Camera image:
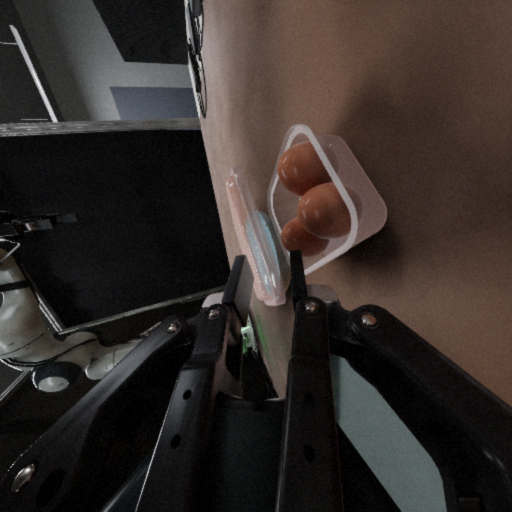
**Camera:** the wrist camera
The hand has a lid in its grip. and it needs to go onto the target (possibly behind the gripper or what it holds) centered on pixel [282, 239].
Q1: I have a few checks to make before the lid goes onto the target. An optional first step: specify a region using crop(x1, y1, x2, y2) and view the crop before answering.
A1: crop(140, 110, 380, 350)
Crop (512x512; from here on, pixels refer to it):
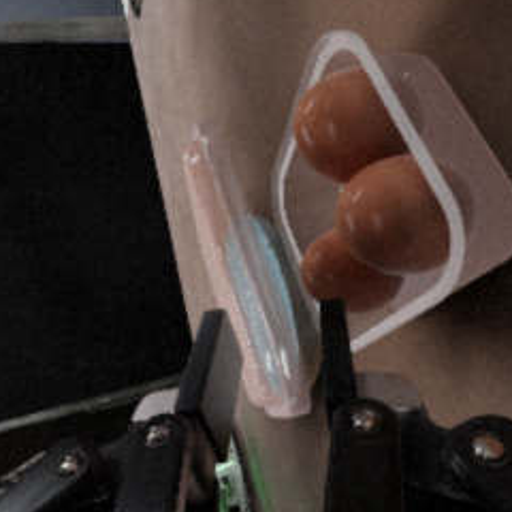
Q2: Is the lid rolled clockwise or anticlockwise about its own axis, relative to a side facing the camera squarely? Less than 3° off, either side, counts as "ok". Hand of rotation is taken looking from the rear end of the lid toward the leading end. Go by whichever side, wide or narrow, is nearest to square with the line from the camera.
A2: anticlockwise
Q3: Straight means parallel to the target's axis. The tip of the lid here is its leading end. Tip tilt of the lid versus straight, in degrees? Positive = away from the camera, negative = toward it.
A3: -8°
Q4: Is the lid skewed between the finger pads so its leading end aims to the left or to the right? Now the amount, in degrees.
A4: right, 68°
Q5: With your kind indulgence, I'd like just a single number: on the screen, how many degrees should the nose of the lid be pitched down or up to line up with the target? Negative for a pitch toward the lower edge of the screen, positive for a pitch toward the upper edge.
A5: -4°
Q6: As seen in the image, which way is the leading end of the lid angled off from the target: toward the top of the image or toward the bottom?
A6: top
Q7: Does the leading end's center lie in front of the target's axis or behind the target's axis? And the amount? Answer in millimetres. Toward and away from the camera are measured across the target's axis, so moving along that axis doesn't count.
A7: Unclear from this view: somewhere between 8.0 mm in front and 2.0 mm behind. A closer look or another angle would help.
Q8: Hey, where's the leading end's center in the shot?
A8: (249, 288)
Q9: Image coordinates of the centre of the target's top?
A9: (304, 276)
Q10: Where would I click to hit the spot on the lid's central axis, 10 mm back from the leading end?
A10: (226, 295)
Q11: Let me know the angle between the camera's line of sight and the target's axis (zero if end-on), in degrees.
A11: 66°
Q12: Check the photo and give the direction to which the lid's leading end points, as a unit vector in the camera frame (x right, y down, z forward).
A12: [0.95, -0.29, 0.11]
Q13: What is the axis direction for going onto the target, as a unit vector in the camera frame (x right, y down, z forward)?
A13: [0.94, -0.23, 0.25]
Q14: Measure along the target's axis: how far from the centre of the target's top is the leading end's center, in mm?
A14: 26.1 mm
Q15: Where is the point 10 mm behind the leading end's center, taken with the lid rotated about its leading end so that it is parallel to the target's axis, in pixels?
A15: (226, 293)
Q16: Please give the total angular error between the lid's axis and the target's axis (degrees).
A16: 9°
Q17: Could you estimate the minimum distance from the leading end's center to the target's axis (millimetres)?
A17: 3.4 mm
